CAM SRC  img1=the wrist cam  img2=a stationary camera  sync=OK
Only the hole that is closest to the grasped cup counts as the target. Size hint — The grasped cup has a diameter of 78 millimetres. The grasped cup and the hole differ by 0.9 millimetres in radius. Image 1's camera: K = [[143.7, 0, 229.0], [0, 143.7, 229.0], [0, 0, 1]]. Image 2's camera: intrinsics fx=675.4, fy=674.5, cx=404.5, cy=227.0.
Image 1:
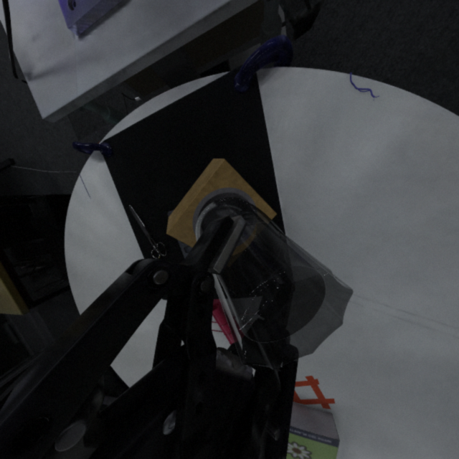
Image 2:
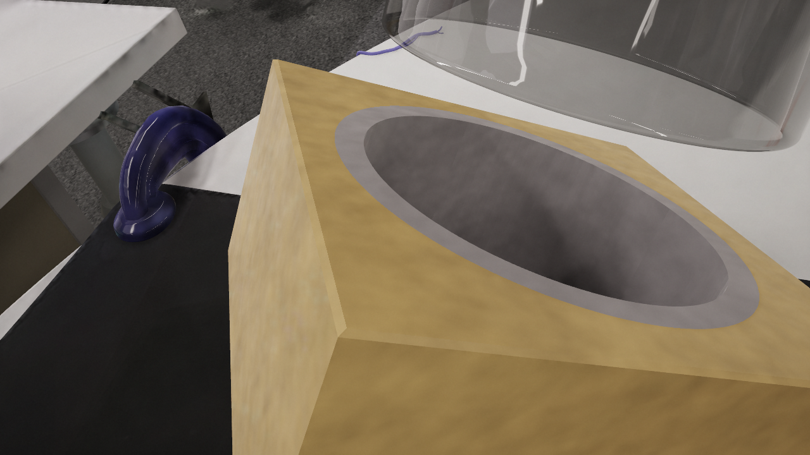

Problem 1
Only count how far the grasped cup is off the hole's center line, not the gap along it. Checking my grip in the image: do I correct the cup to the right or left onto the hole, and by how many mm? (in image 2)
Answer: Right, 2.9 mm
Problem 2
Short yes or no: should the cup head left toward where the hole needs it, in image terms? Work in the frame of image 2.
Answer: No
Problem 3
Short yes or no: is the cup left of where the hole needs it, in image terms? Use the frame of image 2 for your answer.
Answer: Yes
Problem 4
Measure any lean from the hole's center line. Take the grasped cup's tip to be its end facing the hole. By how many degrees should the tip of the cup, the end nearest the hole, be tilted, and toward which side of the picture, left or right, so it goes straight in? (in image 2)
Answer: 5° to the left
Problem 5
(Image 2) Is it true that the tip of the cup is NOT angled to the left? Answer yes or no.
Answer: yes
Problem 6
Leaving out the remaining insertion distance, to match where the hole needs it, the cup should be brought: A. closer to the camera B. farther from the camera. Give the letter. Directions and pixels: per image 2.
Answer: B
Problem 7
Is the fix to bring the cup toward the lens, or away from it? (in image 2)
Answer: Away from the lens, 5.4 mm.
